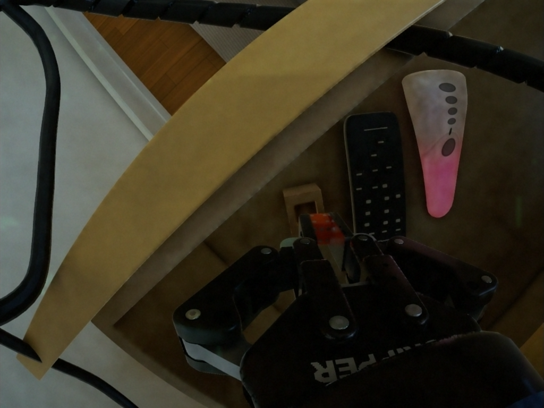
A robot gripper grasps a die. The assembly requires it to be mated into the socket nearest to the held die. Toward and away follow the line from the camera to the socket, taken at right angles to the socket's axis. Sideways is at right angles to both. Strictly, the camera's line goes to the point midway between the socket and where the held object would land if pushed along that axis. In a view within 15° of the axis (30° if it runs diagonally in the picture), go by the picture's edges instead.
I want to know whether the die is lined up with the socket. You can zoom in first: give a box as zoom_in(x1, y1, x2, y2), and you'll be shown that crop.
zoom_in(270, 170, 370, 270)
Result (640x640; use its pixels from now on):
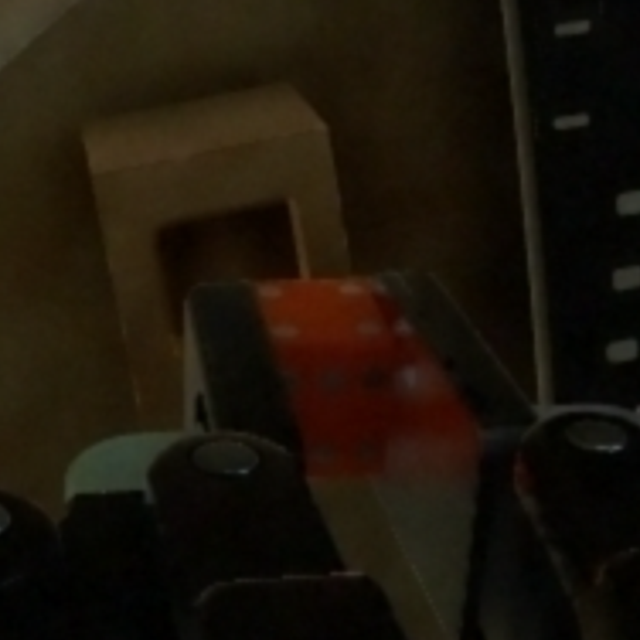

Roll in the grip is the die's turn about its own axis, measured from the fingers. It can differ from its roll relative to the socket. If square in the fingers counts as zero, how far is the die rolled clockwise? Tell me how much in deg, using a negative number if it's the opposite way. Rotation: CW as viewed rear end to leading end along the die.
+1

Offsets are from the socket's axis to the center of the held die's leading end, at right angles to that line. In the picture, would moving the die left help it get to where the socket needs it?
Yes

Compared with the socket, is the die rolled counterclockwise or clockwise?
clockwise

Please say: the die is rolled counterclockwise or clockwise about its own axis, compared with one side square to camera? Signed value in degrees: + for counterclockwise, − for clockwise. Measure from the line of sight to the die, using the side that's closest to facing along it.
-22

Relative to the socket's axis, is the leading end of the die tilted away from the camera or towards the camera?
towards

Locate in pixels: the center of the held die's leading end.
(299,341)

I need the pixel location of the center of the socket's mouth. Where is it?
(235,279)

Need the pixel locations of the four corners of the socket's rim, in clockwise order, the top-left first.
(148,224), (296,194), (319,333), (175,363)

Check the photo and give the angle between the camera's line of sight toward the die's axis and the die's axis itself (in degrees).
31°

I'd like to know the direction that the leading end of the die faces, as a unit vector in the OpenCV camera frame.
[-0.04, -0.41, 0.91]

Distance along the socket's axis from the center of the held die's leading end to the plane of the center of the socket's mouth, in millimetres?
27 mm

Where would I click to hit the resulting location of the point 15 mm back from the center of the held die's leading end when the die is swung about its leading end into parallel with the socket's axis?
(324,392)

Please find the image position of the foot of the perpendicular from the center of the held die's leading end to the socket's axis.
(268,355)

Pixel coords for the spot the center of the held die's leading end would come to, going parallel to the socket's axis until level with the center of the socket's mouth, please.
(262,267)
